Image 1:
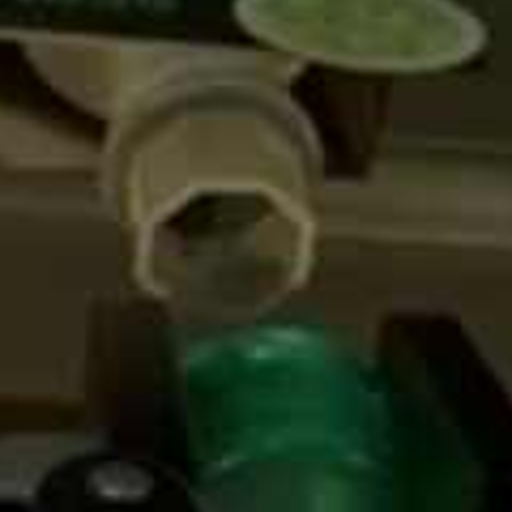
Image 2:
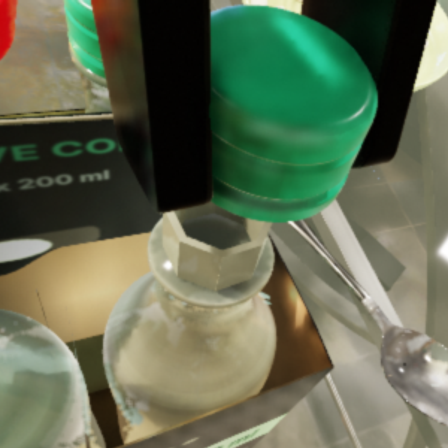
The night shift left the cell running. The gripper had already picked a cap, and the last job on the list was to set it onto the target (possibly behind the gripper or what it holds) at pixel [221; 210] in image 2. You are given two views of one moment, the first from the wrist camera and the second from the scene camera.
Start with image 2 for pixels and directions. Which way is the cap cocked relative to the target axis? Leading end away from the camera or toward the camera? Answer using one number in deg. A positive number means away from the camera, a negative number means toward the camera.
-1
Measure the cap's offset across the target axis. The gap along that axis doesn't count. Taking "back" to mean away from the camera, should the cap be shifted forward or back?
back
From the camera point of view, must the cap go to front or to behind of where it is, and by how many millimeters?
To behind, 3.7 mm
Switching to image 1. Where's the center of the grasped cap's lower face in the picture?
x=260, y=422
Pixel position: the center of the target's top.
x=224, y=252
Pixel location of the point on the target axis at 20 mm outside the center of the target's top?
x=245, y=374
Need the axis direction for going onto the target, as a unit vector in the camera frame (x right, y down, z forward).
[-0.02, -0.50, 0.86]
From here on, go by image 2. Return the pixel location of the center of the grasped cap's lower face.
x=264, y=157
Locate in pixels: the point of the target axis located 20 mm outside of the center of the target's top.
x=235, y=135
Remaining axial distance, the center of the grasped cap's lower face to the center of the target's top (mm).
20.9 mm
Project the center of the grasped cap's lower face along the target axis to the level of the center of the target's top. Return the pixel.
x=243, y=232
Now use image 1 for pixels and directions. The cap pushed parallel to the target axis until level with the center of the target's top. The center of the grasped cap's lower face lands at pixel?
x=237, y=294
